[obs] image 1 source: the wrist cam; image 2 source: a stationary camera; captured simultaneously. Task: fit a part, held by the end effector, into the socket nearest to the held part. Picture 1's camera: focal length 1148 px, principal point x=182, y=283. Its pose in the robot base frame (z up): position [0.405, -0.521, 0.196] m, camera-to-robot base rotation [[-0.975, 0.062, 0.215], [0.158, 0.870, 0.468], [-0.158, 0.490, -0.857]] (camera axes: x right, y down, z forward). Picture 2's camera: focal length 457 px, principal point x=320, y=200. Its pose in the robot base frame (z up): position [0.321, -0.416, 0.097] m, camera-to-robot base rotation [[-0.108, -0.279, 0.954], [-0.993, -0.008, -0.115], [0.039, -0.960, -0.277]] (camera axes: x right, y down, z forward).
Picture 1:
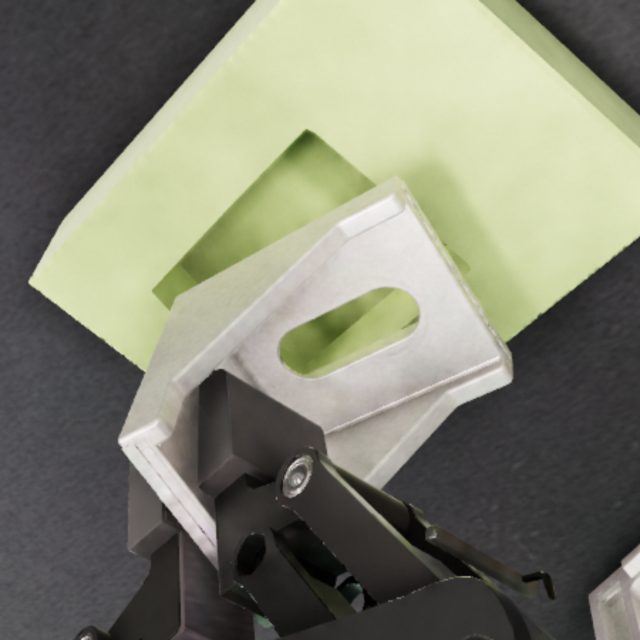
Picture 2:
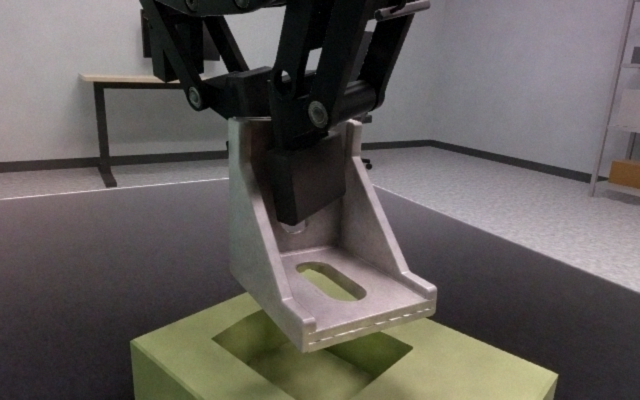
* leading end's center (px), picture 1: x=338, y=319
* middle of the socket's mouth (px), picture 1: x=301, y=283
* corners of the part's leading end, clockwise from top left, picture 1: x=227, y=347, x=429, y=247, x=456, y=289, x=254, y=384
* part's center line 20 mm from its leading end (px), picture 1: x=330, y=390
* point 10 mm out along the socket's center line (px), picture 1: x=297, y=313
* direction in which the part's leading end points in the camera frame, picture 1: [0.17, -0.47, 0.87]
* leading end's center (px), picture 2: x=322, y=299
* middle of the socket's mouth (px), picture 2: x=308, y=341
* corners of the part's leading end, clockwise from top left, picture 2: x=274, y=273, x=300, y=268, x=382, y=331, x=352, y=340
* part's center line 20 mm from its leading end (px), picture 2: x=328, y=220
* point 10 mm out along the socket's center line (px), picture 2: x=310, y=308
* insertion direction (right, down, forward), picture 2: [-0.04, 0.96, 0.28]
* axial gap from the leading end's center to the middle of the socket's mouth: 16.3 mm
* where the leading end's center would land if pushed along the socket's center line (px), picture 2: x=320, y=357
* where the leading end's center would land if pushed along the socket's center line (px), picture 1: x=342, y=268
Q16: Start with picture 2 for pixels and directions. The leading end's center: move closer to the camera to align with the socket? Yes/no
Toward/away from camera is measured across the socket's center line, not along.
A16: no
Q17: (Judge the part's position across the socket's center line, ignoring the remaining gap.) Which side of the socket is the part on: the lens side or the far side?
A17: the lens side
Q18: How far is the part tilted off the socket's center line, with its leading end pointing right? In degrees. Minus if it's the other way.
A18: -1
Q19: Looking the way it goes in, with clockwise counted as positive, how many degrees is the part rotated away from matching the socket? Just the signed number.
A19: +16
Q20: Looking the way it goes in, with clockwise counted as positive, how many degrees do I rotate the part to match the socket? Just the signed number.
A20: -16
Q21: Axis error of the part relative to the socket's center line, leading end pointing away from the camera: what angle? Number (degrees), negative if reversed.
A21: -1
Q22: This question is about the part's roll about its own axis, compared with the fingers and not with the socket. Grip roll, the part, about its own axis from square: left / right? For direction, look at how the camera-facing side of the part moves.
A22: left
